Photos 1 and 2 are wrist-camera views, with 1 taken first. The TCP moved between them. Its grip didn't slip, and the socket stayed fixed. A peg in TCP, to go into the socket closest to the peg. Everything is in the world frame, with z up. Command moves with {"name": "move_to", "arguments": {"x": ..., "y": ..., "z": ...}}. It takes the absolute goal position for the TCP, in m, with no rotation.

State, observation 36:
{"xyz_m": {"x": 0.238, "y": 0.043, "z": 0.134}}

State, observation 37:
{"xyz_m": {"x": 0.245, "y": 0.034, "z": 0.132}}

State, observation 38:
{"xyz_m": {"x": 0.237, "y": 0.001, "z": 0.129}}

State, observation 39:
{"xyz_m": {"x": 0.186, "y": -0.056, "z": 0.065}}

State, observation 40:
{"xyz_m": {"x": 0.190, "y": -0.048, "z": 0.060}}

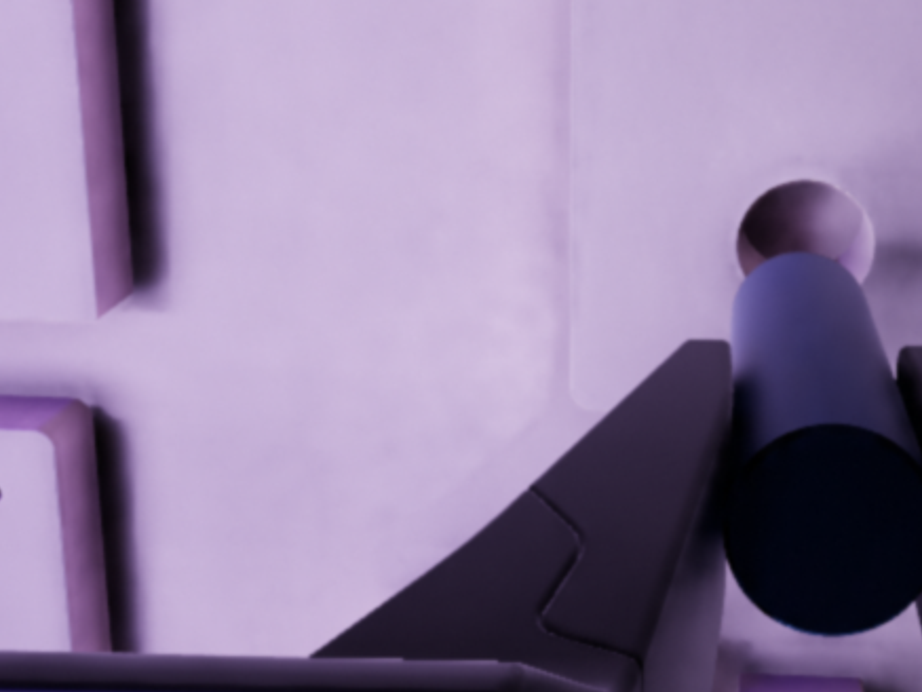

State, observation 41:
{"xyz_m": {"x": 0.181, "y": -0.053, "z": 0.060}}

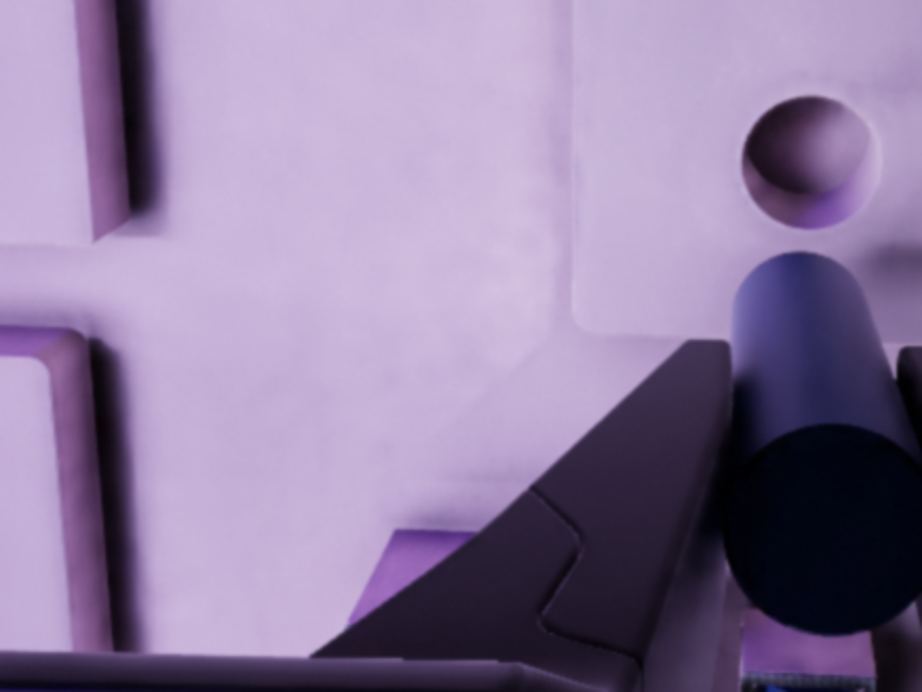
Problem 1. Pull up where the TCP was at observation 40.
{"x": 0.190, "y": -0.048, "z": 0.060}
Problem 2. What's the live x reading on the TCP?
0.181 m
